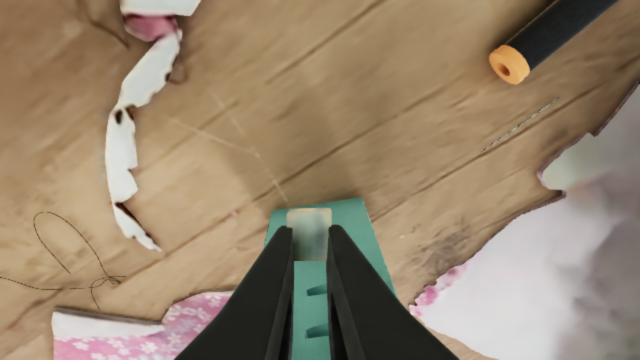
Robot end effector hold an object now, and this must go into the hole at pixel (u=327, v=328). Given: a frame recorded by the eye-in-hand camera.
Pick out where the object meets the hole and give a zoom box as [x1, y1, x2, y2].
[260, 140, 480, 360]
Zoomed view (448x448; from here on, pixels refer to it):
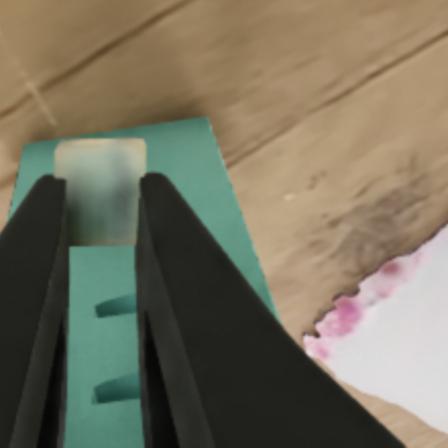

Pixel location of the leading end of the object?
(100, 242)

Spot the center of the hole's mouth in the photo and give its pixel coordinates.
(137, 384)

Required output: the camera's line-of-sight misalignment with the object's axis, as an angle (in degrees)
42

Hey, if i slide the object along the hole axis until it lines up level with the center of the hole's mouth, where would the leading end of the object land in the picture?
(140, 441)

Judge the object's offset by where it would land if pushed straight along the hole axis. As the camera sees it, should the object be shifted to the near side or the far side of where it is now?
the far side

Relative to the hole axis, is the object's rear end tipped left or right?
Right

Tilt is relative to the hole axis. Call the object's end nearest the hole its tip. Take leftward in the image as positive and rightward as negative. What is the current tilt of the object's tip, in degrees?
8°

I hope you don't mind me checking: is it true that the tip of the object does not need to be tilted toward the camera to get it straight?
No

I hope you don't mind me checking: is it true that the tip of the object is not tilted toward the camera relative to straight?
Yes
